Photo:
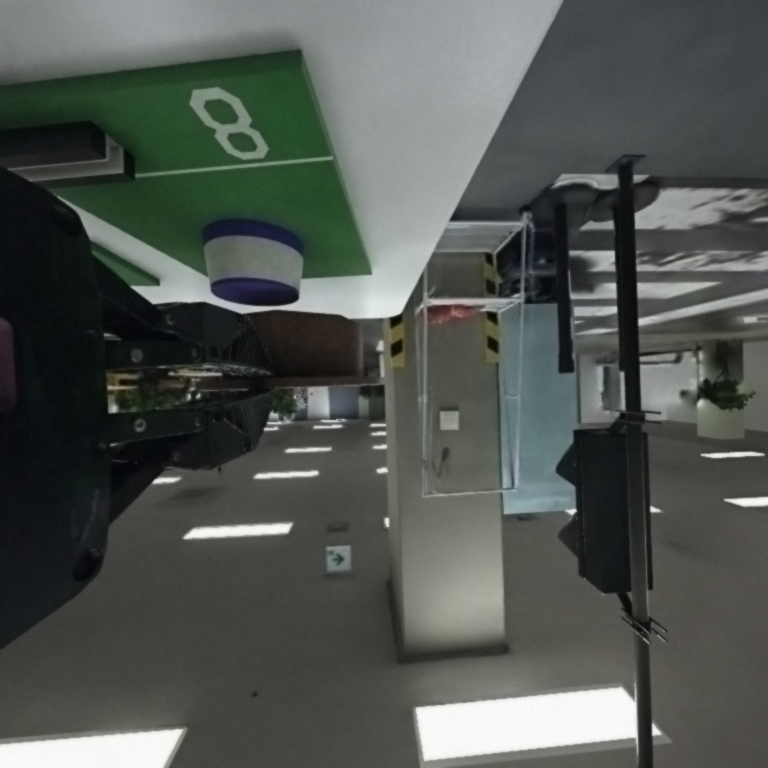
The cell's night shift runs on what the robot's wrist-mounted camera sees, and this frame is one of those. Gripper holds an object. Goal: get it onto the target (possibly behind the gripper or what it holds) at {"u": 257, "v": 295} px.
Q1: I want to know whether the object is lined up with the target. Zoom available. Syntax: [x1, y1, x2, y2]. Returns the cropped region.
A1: [140, 170, 410, 440]
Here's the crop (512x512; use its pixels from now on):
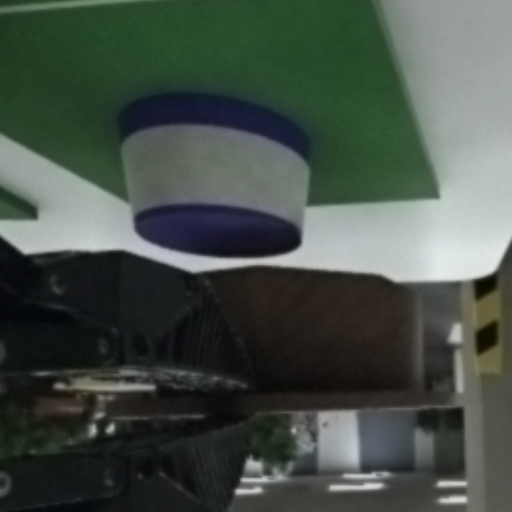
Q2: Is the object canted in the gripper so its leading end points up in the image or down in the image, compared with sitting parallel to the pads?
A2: Up
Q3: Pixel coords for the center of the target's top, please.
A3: (221,238)
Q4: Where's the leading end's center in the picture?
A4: (289,296)
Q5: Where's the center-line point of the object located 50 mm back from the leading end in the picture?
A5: (293,412)
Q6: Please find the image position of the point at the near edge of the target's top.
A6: (216,213)
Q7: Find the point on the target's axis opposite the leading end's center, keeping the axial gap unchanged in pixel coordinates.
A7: (223,283)
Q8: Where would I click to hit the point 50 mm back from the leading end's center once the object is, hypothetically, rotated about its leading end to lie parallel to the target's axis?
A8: (292,412)
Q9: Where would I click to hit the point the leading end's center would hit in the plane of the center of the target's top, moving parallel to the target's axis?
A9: (288,256)
